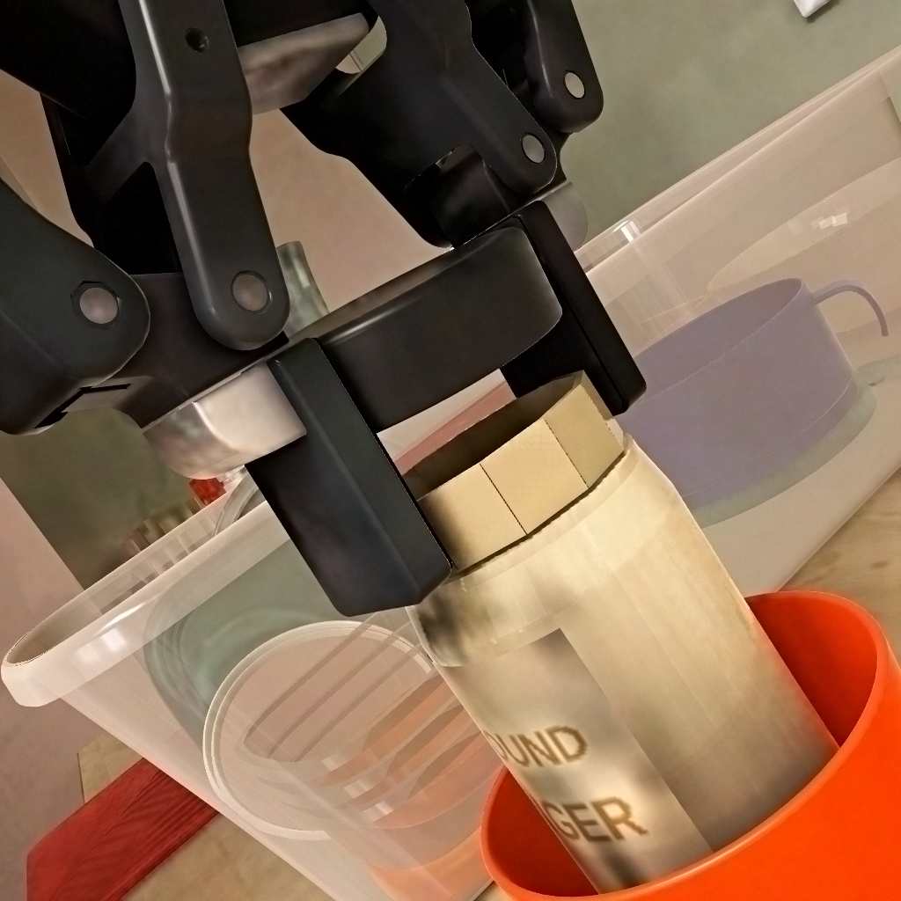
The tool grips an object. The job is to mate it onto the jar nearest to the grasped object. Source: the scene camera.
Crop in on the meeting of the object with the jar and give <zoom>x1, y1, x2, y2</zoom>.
<zoom>140, 140, 610, 610</zoom>
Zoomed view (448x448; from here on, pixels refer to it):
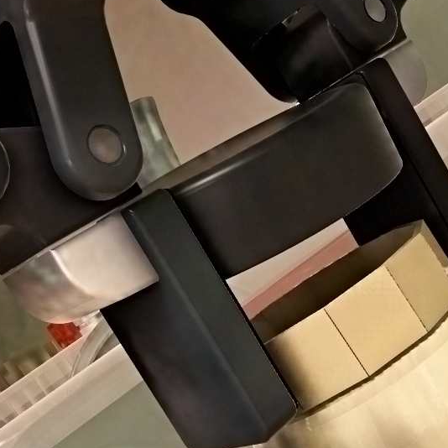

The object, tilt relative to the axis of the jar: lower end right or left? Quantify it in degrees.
5° left

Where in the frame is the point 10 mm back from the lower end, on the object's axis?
(241, 178)

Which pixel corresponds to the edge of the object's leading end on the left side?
(139, 303)

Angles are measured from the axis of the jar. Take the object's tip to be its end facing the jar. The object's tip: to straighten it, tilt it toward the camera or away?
Toward, by 5°.

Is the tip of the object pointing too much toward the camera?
No

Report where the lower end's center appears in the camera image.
(270, 232)

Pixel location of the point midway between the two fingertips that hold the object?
(357, 352)

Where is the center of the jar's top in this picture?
(312, 291)

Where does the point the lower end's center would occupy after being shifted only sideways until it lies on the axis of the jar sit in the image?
(272, 231)

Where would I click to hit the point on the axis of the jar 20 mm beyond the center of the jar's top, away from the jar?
(245, 190)
